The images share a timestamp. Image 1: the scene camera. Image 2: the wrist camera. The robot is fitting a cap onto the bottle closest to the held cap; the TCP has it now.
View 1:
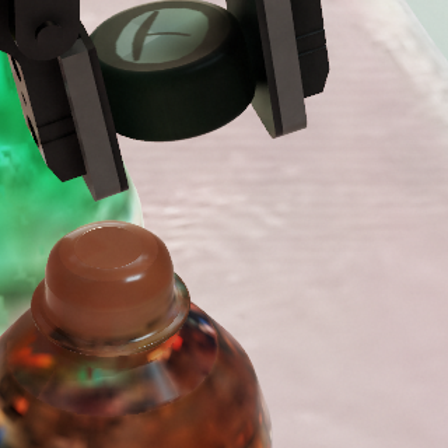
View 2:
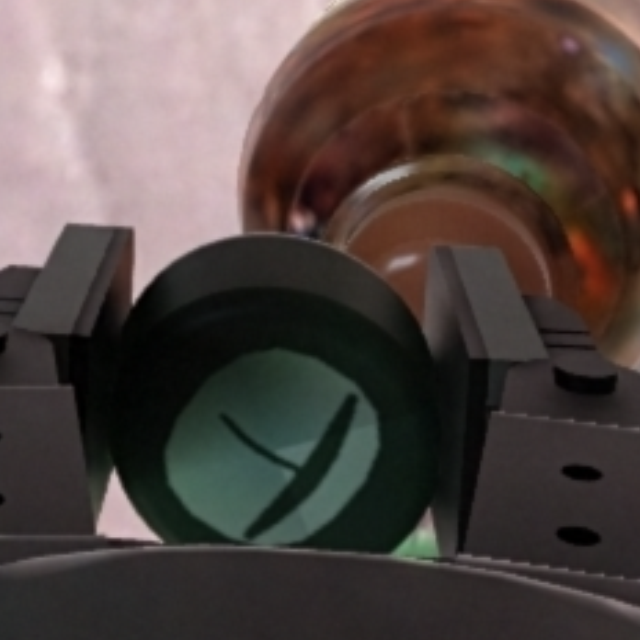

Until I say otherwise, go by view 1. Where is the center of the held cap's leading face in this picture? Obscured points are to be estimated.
(178, 103)
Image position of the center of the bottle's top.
(108, 247)
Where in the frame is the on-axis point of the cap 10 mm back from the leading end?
(168, 59)
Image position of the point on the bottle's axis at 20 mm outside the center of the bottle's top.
(104, 167)
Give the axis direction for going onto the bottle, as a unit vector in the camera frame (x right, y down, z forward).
[0.00, 0.77, 0.64]
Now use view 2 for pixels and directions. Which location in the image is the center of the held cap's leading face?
(274, 368)
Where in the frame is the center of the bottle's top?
(435, 322)
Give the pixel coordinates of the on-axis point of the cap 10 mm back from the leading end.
(271, 418)
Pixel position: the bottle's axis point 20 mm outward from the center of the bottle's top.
(420, 386)
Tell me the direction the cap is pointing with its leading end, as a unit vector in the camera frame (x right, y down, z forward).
[0.04, -0.24, 0.97]
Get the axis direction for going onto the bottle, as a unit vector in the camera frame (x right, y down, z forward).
[0.18, -0.15, 0.97]
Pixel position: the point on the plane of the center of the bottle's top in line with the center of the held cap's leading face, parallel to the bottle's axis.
(326, 256)
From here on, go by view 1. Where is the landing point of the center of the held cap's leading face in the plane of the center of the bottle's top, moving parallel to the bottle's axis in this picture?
(181, 252)
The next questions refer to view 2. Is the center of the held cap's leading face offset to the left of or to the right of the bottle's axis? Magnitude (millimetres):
Left, 15 mm
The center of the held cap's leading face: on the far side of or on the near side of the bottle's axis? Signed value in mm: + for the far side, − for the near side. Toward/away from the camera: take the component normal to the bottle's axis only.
-3
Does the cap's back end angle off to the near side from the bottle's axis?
No
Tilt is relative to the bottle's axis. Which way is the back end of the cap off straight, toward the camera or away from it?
Away from the camera, by 3°.
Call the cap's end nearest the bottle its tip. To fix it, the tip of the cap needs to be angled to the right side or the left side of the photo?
It needs to be angled to the right side.
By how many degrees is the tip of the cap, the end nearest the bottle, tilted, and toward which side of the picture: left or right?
9° to the left
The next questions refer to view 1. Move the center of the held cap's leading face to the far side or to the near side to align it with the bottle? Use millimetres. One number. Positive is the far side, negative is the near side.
3
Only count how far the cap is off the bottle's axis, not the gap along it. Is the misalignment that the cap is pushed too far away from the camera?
No
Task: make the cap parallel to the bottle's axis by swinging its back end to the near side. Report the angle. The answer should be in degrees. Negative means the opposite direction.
2
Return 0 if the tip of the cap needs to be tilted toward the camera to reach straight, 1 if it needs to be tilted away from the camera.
1
